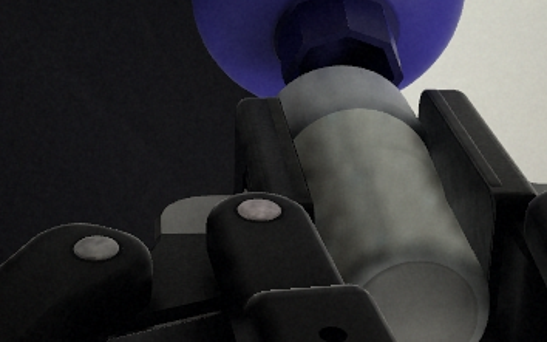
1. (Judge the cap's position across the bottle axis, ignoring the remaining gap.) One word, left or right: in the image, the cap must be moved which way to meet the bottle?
right

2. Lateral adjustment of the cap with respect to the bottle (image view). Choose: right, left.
Right

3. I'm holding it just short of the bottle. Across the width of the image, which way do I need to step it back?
To the right.

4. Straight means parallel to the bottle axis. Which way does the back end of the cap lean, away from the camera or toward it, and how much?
Toward the camera, 18 degrees.

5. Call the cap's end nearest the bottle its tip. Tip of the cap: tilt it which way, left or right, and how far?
6° to the right

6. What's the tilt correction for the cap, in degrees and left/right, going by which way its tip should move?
6° right

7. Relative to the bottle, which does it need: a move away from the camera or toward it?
toward

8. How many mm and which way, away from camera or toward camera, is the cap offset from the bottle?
3.5 mm away from the camera.
